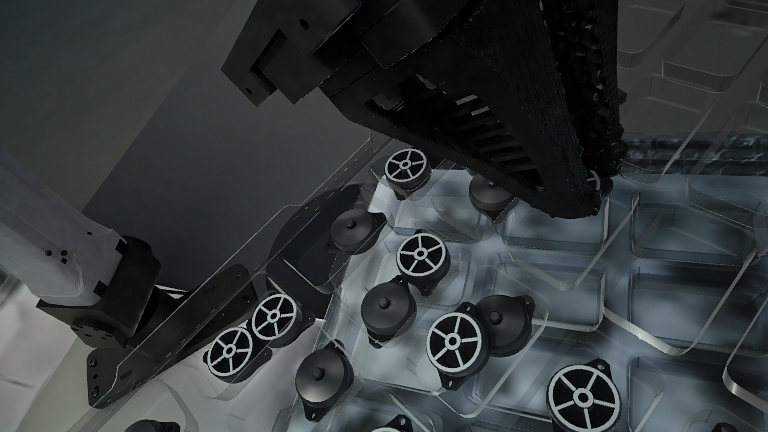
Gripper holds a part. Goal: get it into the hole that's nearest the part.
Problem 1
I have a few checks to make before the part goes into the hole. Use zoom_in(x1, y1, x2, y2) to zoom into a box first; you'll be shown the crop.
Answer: zoom_in(420, 70, 660, 310)
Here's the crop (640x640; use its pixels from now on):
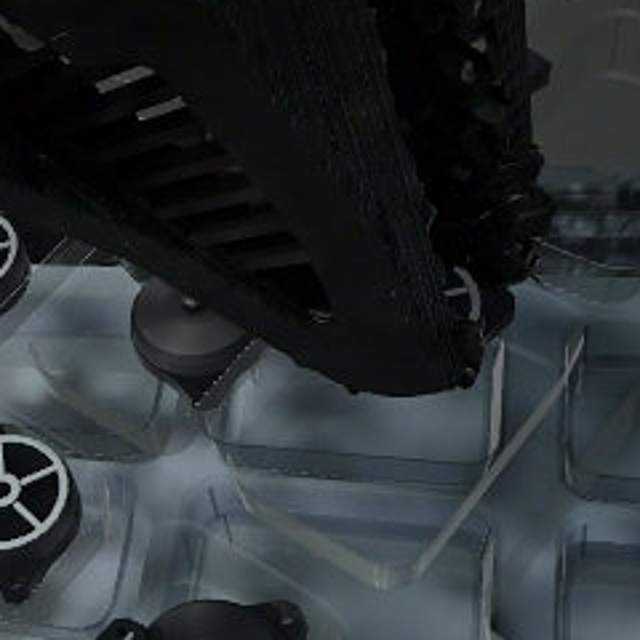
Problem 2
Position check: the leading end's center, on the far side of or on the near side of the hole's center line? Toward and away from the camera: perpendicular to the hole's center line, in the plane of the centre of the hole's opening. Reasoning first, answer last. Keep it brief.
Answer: Leading end at (398, 333), hole at (403, 394)
Gap along the axis ≈ 1.2 mm
Pushed straight in, it lands at (398, 339)
Its miss has a component of 55.2 px to the far side
Scale that way ≈ 6.65 px/mm
Offset = 55.2 / 6.65 = 8.3 mm
=> Far side
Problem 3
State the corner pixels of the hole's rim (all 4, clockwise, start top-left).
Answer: (401, 237), (604, 320), (404, 580), (207, 465)
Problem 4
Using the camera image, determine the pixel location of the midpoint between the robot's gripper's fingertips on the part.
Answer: (451, 331)
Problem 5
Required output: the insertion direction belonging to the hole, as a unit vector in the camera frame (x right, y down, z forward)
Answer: [0.29, 0.56, 0.78]
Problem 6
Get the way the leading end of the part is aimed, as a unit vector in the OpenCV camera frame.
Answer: [0.26, 0.55, 0.79]
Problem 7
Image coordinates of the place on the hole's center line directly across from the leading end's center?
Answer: (403, 388)
